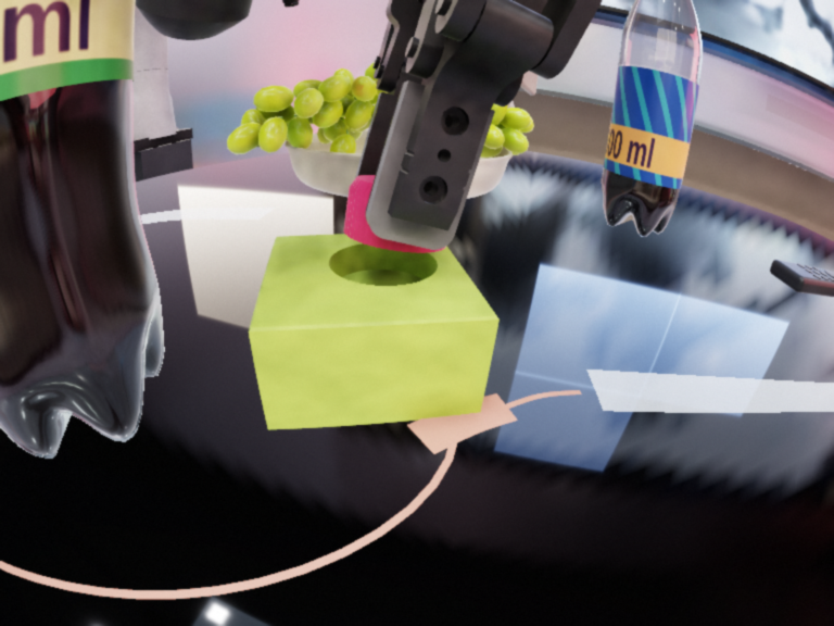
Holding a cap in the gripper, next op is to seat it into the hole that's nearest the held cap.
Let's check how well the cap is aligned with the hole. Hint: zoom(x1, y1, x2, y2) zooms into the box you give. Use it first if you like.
zoom(280, 150, 500, 370)
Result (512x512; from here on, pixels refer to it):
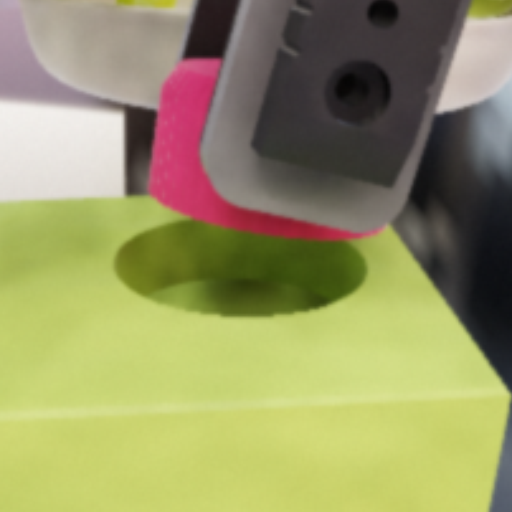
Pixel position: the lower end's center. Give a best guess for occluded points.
(268, 202)
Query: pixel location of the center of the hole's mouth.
(240, 260)
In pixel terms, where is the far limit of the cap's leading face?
(267, 176)
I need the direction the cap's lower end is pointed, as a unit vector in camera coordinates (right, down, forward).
[-0.17, 0.90, 0.40]
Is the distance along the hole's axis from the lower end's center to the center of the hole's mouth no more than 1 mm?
No
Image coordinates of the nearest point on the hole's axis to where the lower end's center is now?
(242, 211)
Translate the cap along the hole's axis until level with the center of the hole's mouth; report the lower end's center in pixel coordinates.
(266, 249)
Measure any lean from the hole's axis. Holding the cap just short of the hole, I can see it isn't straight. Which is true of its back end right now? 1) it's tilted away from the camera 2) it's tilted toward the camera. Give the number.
1
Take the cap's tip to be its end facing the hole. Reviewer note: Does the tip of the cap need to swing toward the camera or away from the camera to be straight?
The tip needs to swing 5.5° away from the camera.
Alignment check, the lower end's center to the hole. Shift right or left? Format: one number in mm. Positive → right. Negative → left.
-3.2
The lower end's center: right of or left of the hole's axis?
Right
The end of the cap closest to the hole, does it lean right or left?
It leans left.
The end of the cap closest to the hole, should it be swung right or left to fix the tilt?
It should be swung right.
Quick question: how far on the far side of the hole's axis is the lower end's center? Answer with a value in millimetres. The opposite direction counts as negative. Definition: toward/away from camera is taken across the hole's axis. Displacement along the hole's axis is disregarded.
3.8
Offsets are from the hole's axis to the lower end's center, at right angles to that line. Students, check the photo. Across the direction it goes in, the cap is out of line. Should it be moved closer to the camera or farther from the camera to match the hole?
Closer
